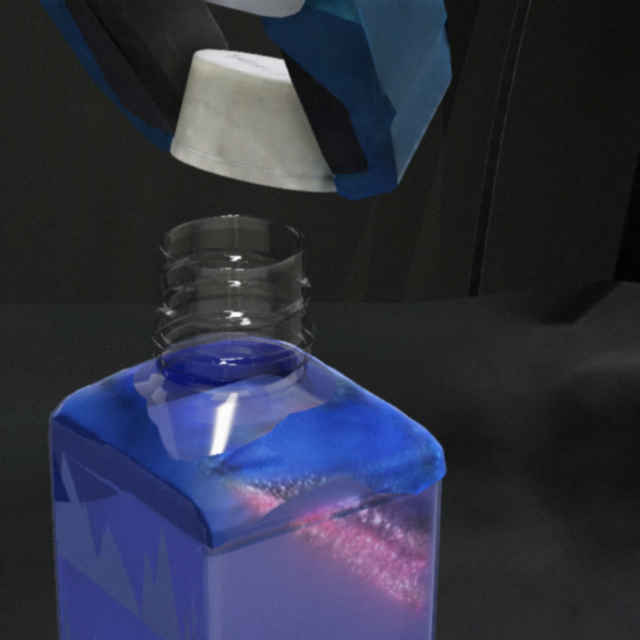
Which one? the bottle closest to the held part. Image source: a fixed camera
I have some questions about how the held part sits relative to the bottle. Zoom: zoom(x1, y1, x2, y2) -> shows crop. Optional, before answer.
zoom(80, 0, 460, 380)
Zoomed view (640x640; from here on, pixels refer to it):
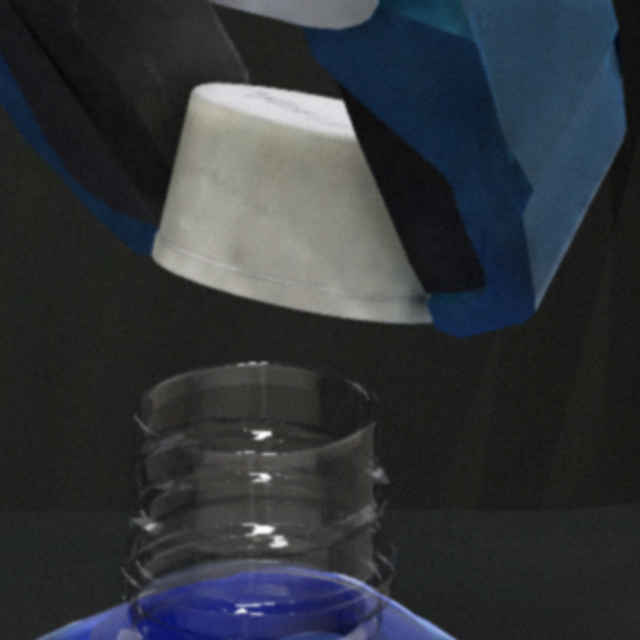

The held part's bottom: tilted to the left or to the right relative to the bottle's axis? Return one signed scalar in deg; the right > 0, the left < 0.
-12

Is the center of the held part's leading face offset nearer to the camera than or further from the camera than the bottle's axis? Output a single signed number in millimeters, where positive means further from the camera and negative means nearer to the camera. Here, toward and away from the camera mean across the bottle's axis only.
4.1

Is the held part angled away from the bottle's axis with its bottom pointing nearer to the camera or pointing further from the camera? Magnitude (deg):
nearer, 11°

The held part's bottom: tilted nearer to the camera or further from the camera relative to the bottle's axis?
nearer
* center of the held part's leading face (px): [300, 285]
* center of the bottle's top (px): [256, 404]
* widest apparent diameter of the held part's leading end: 303 px
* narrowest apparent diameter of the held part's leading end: 49 px
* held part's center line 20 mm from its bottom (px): [329, 139]
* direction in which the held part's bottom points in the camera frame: [-0.20, 0.95, 0.22]
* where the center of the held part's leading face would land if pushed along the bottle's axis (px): [300, 392]
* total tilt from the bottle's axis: 16°
